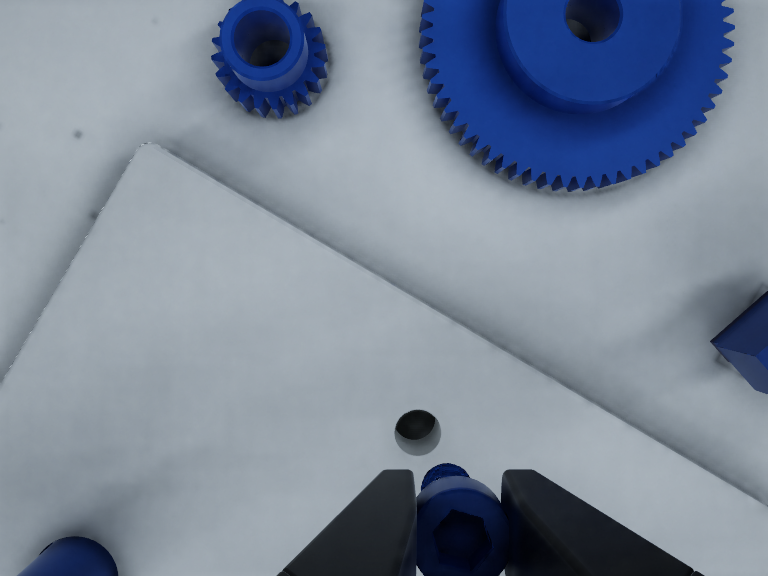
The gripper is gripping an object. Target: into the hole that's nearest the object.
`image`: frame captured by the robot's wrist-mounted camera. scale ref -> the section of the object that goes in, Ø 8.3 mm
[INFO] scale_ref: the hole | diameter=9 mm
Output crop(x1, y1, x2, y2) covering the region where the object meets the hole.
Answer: crop(320, 346, 550, 576)
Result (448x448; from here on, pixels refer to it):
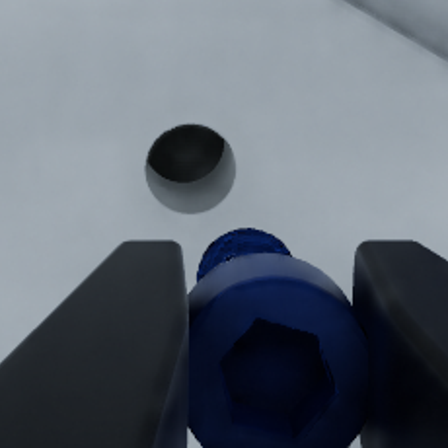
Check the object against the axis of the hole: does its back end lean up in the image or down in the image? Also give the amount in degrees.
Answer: up, 3°
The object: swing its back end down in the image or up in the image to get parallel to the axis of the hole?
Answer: down
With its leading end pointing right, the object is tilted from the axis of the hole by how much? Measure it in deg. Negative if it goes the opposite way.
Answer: +1
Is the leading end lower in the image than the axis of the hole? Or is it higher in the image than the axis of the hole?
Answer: lower
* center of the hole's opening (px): (190,169)
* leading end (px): (246,276)
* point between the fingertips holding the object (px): (247,315)
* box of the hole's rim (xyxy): [146, 124, 235, 213]
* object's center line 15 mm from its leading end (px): (260,323)
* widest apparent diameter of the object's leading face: 102 px
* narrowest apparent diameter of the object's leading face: 100 px
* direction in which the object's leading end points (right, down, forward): [0.01, 0.02, 1.00]
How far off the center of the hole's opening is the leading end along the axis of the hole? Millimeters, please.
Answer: Hard to tell when looking along the axis: probably 16 to 33 mm. A side view would help.
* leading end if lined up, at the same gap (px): (211,247)
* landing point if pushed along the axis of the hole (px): (219,193)
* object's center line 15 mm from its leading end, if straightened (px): (265,334)
